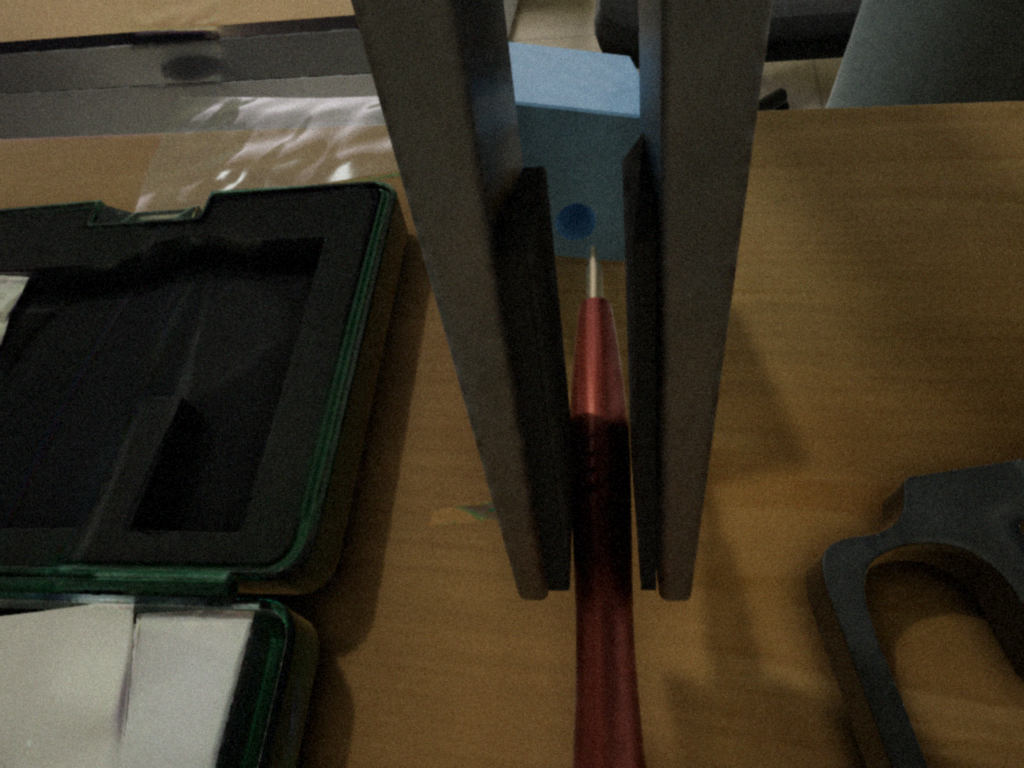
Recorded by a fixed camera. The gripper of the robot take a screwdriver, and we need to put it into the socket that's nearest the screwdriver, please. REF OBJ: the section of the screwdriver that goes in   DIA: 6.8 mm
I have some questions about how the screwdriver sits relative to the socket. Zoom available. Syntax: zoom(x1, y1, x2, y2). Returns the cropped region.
zoom(500, 160, 690, 350)
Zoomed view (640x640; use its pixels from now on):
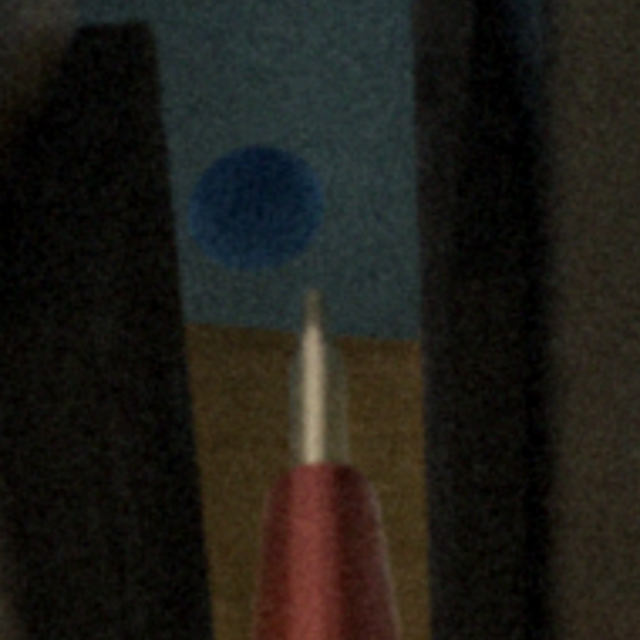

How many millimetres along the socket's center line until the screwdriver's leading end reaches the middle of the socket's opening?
5 mm

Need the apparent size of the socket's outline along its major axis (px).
138 px

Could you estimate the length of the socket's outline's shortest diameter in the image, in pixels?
121 px

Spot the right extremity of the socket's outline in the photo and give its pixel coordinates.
[323, 192]

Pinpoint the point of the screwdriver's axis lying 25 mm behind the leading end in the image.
[322, 571]

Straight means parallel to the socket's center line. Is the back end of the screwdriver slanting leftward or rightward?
It slants leftward.

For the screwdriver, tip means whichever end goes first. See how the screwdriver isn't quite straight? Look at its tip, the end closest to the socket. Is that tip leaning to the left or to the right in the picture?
Right

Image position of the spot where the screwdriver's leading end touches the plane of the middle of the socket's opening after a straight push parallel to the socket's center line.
[305, 241]

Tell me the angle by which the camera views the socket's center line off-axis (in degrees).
28.9°

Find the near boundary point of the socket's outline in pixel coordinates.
[242, 148]

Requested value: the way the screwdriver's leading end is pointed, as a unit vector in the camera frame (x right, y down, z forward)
[0.06, -0.80, 0.60]

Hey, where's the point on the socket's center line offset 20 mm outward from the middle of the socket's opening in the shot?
[288, 376]

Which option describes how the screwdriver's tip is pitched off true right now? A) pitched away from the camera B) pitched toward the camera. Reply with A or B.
B

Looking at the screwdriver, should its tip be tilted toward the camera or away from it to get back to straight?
away

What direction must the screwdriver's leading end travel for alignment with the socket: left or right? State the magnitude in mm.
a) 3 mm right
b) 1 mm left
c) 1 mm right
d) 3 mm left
d

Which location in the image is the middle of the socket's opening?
[256, 209]

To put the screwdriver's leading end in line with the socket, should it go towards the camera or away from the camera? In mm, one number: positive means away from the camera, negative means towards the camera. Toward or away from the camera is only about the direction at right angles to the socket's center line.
-3

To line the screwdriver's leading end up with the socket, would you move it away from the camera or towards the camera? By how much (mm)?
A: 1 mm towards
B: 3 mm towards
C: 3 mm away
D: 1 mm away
B

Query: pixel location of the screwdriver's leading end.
[314, 282]
